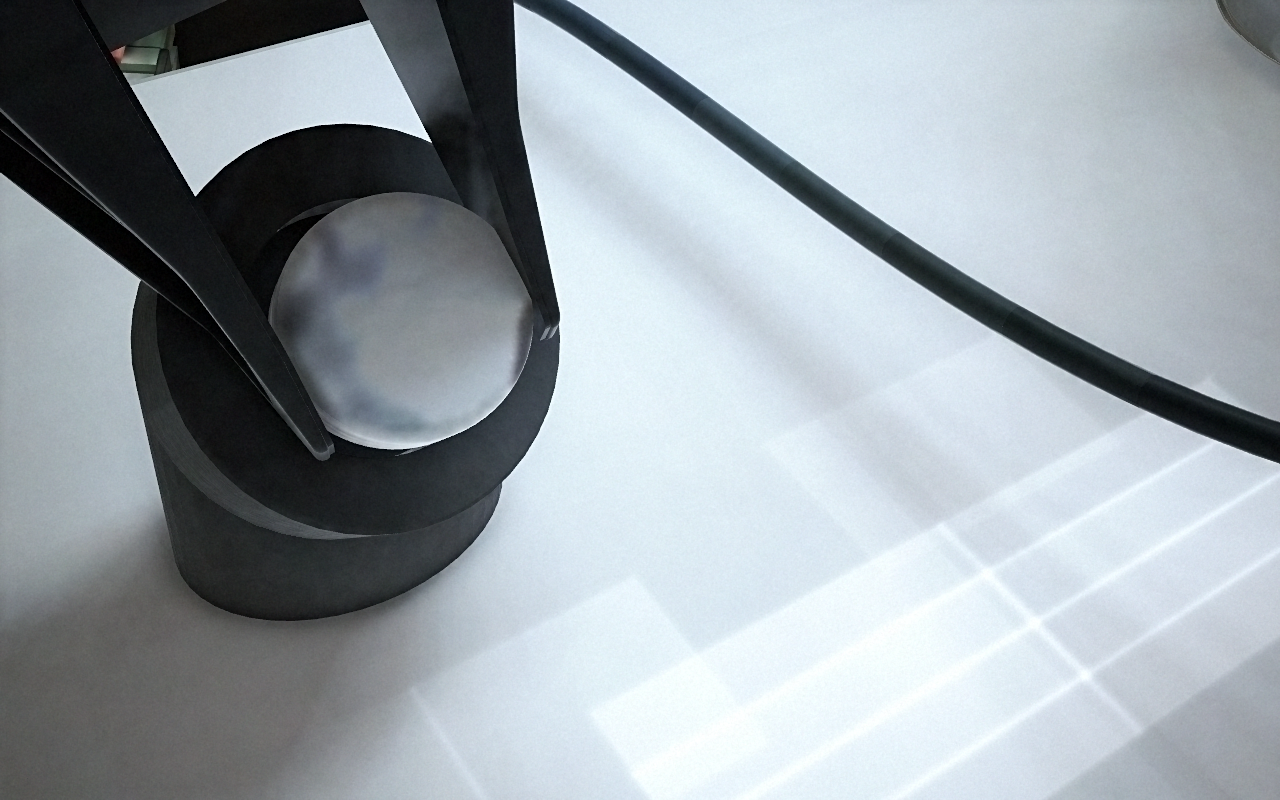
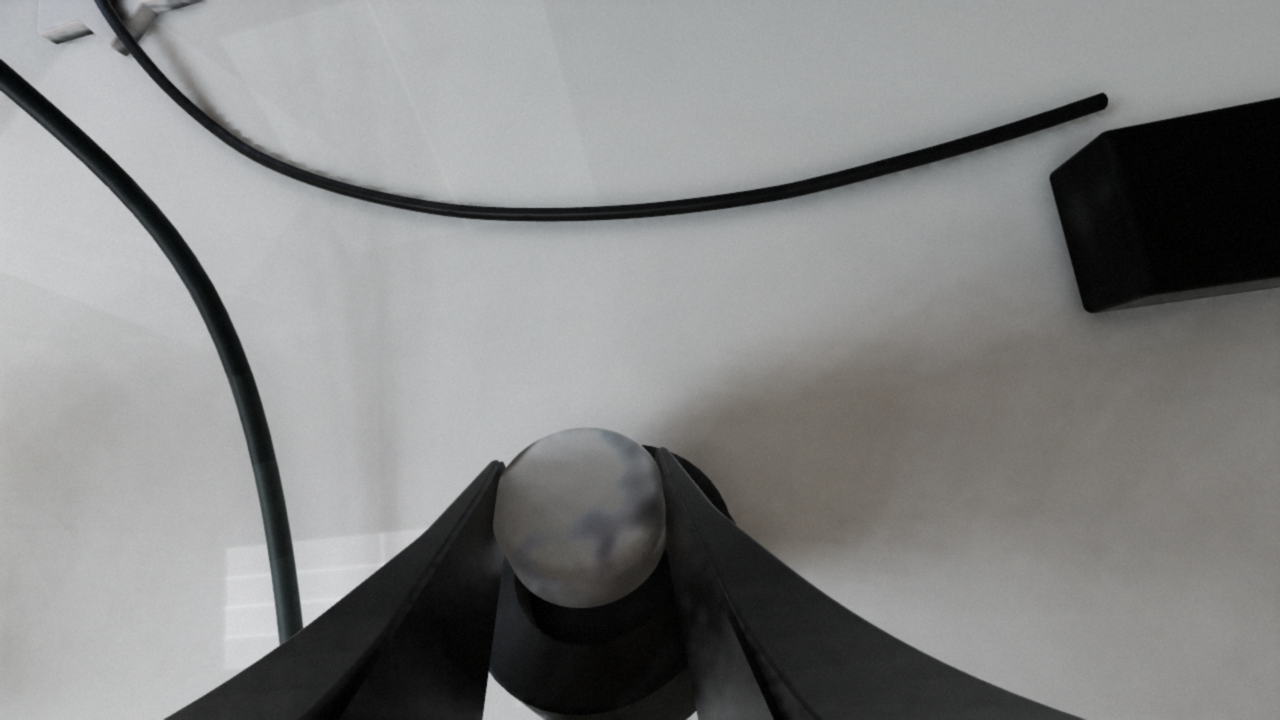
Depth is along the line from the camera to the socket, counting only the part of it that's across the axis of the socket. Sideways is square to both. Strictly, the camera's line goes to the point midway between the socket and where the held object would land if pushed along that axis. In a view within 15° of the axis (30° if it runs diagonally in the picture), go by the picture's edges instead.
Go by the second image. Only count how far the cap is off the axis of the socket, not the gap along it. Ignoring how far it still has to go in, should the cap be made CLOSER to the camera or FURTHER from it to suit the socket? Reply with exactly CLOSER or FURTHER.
CLOSER
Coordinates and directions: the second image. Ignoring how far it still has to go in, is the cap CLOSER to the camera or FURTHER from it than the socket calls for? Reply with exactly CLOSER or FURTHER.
FURTHER
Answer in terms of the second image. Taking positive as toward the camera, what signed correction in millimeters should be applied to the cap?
+2 mm
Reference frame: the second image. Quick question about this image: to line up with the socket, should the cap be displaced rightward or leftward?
It should be displaced leftward.
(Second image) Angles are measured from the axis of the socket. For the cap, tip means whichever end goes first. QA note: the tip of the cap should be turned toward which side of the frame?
Right
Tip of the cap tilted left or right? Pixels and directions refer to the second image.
Left
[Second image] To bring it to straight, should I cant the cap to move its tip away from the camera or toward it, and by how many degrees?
Tip toward the camera, 8°
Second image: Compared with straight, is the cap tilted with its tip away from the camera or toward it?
It's tilted with its tip away from the camera.
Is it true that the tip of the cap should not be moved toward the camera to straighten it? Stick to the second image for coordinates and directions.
No
